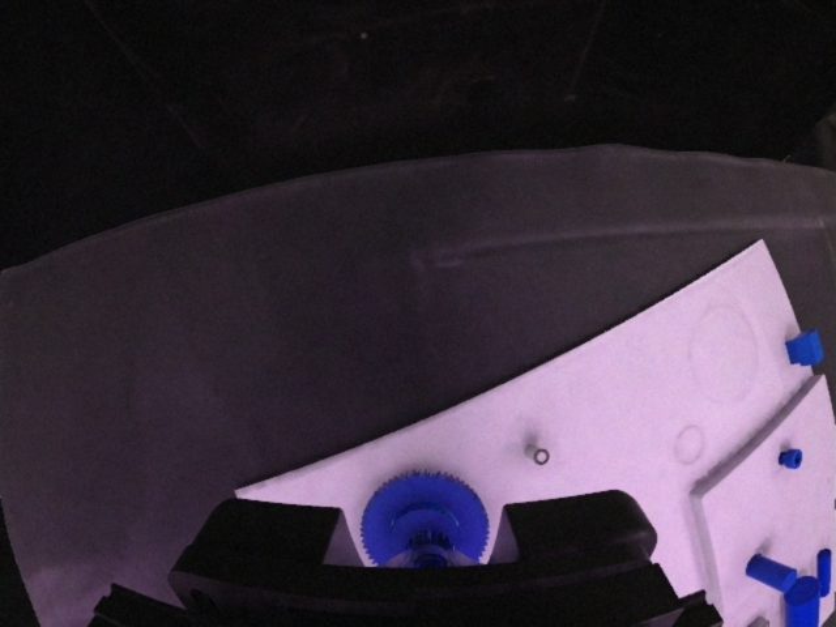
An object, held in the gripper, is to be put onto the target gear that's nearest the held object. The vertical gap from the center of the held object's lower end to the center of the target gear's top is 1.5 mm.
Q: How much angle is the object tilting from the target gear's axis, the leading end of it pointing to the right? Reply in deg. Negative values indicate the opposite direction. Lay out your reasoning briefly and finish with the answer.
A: Leading end at [429, 549]
10 mm back along its center line: [430, 559]
If it were straight, that would be at [429, 558]
The difference has a component of 0.3 px to the right
At about 2.36 px/mm, that's 0.3 / 2.36 = 0.1 mm
Its back end leans asin(0.1 / 10) = 1° that way, so its leading end points to the left
Answer: -1
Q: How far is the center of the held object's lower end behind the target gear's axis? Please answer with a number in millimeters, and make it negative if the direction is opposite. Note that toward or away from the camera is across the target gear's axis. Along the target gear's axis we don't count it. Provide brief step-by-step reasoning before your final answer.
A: Leading end at [429, 549], target gear at [424, 541]
Gap along the axis ≈ 1.5 mm
Pushed straight on, it lands at [429, 548]
Its miss has a component of 7.3 px away from the viewer
Scale that way ≈ 1.93 px/mm
Offset = 7.3 / 1.93 = 3.8 mm
Answer: 3.8
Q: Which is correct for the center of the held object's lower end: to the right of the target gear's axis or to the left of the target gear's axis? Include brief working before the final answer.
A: Leading end at [429, 549], target gear at [424, 541]
Gap along the axis ≈ 1.5 mm
Pushed straight on, it lands at [429, 548]
Its miss has a component of 4.5 px to the right
Scale that way ≈ 2.22 px/mm
Offset = 4.5 / 2.22 = 2.0 mm
Answer: Right
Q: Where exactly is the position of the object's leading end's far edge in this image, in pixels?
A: [429, 570]
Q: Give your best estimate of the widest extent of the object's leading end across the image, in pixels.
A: 49
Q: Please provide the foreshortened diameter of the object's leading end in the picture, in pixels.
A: 42
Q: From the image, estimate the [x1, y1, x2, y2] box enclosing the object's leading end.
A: [405, 528, 454, 570]
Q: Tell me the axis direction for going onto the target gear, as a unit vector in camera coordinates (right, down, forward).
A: [0.02, 0.20, 0.98]
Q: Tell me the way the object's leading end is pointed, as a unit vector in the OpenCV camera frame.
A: [0.01, 0.18, 0.98]
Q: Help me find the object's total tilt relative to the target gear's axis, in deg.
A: 2
